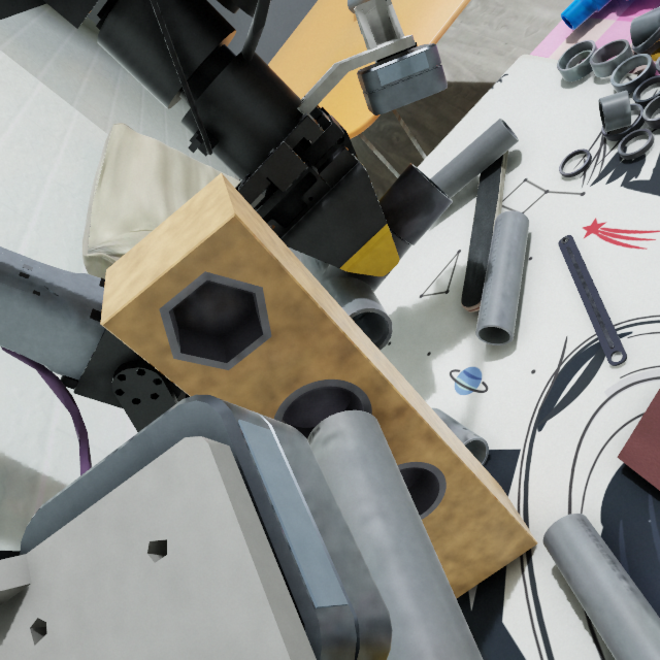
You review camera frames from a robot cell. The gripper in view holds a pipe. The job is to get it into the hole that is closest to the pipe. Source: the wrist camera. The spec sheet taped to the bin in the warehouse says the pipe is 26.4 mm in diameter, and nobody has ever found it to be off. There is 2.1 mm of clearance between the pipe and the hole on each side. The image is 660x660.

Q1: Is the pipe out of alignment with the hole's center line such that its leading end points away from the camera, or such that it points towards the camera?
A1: towards

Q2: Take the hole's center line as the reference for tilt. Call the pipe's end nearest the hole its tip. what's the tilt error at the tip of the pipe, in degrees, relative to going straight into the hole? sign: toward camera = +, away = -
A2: +9°

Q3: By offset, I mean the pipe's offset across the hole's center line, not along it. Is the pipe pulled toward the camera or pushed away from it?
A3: pushed

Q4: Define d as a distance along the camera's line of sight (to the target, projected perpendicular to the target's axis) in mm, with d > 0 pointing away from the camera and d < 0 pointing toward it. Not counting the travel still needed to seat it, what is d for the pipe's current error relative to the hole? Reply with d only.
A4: 2.6

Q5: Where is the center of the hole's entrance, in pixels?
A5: (323, 421)

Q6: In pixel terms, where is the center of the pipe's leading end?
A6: (343, 436)

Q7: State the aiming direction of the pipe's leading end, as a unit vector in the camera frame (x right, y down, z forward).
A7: [-0.27, -0.62, 0.73]

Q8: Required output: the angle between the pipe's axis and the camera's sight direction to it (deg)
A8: 52°

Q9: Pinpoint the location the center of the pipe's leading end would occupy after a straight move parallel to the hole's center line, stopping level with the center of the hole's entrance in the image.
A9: (337, 421)

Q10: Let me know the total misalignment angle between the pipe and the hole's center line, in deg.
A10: 9°
